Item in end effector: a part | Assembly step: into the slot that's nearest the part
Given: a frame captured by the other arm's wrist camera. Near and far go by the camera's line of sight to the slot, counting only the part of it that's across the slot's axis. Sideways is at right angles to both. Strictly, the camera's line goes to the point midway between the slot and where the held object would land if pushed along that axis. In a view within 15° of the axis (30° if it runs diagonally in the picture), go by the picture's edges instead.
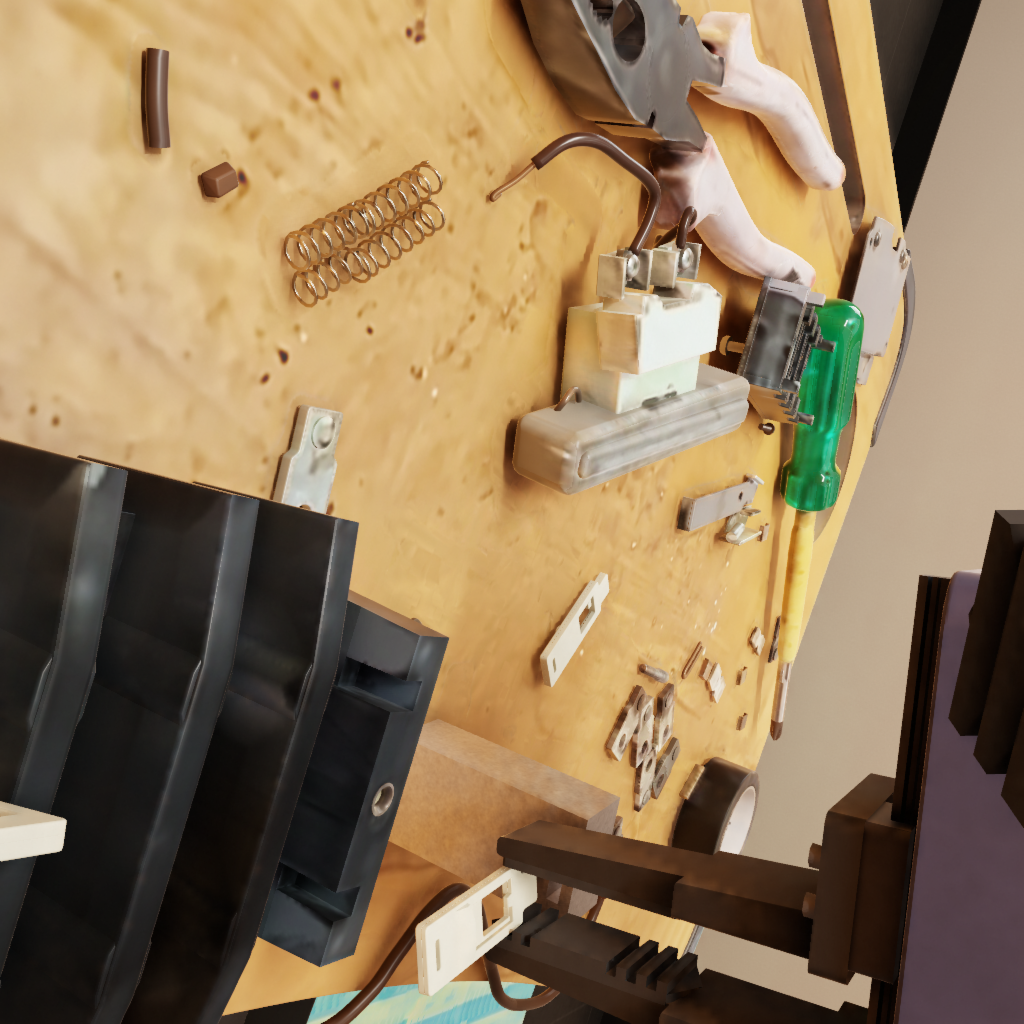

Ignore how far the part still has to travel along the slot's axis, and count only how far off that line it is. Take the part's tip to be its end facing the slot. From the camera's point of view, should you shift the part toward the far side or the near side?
The far side
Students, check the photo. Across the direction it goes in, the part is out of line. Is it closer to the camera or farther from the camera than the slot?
Closer
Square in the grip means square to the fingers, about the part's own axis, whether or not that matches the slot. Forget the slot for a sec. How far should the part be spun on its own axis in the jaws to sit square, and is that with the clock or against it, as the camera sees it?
7 degrees with the clock
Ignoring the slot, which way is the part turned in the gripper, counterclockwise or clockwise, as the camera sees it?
It's turned counterclockwise in the gripper.
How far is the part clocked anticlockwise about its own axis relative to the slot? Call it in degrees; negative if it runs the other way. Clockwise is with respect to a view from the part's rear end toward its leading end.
+16
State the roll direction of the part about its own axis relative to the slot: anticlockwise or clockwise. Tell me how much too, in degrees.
16 degrees anticlockwise
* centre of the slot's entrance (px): (557, 873)
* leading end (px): (531, 880)
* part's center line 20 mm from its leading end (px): (480, 918)
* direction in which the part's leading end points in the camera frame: [0.50, -0.06, 0.86]
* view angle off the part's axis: 36 degrees
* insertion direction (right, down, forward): [0.51, -0.06, 0.86]
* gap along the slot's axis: 11.3 mm
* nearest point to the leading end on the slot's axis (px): (531, 893)
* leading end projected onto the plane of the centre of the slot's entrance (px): (558, 861)
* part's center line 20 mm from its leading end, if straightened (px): (479, 918)
